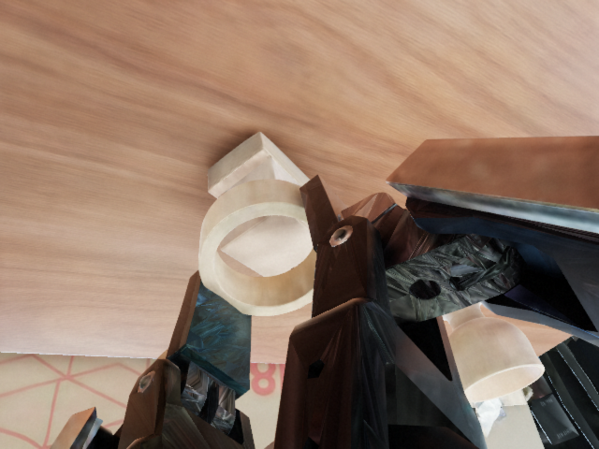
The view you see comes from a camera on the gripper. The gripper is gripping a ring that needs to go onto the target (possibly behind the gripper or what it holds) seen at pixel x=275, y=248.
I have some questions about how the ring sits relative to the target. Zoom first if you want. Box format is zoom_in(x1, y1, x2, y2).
zoom_in(100, 120, 330, 350)
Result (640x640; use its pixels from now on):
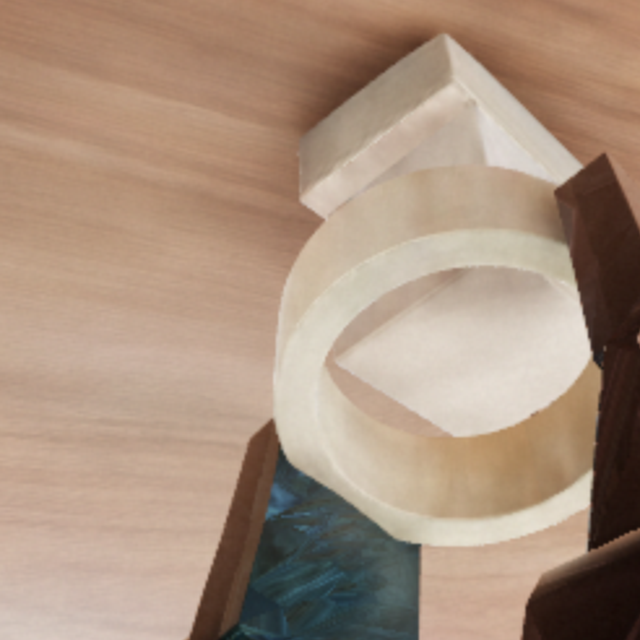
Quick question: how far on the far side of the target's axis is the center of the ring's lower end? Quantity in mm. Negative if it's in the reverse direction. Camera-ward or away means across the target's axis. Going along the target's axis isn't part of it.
-15.8
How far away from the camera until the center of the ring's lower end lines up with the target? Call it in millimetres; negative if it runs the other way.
15.8
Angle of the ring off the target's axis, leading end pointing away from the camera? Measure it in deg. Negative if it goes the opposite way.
13
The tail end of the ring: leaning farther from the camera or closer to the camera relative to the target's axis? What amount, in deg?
Closer, 13°
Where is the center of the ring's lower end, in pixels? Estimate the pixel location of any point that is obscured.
x=461, y=323
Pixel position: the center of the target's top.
x=488, y=357
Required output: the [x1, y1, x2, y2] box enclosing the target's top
[330, 242, 635, 452]
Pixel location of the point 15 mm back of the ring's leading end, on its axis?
x=476, y=402
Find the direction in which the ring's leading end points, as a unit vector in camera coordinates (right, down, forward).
[-0.17, -0.52, 0.84]
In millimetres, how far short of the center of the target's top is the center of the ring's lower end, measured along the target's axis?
7.8 mm
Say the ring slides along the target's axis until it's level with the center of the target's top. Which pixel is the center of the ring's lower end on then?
x=453, y=276
